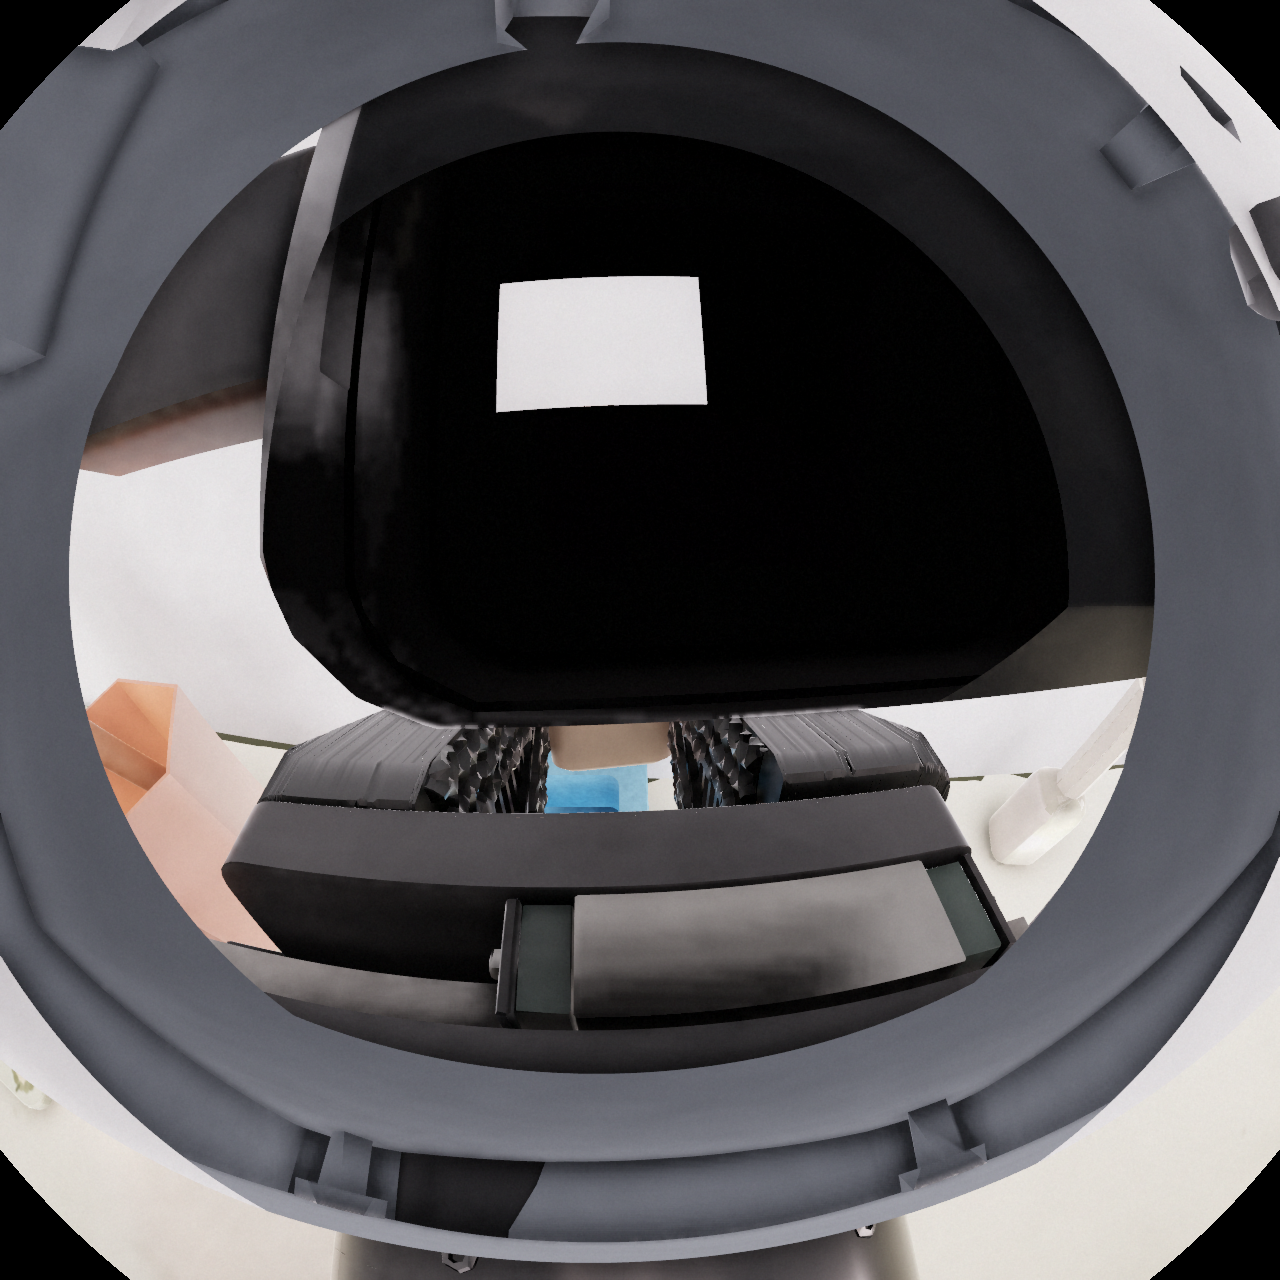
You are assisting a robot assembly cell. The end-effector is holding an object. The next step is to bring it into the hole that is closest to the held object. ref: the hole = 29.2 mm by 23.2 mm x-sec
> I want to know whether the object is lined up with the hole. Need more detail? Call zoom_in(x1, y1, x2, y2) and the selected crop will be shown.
zoom_in(490, 640, 800, 950)
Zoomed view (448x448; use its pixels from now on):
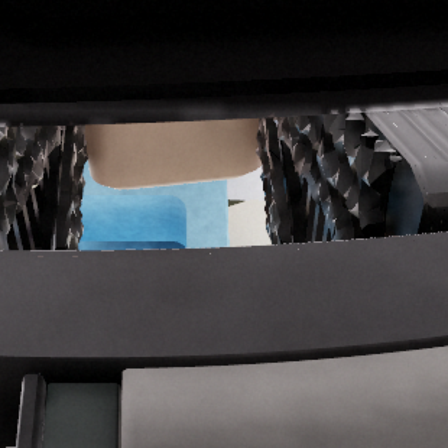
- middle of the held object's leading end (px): (173, 144)
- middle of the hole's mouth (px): (112, 245)
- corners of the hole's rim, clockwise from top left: (45, 194), (186, 194), (187, 298), (34, 297)
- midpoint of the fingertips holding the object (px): (169, 33)
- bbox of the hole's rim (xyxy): [34, 194, 187, 298]
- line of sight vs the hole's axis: 28 degrees
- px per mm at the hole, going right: 5.1
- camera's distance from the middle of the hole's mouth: 16.3 cm
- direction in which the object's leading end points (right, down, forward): [0.01, 0.83, 0.55]
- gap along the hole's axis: 31 mm
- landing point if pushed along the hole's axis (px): (180, 231)
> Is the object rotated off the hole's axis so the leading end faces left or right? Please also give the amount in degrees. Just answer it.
2 degrees left
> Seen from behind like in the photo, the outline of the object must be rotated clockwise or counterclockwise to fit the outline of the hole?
clockwise
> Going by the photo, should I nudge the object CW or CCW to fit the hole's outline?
Nudge it 7° CW.
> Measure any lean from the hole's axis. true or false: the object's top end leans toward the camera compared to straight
false
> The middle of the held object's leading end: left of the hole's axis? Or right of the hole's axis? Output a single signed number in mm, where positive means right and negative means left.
14
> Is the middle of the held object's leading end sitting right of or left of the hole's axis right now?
right
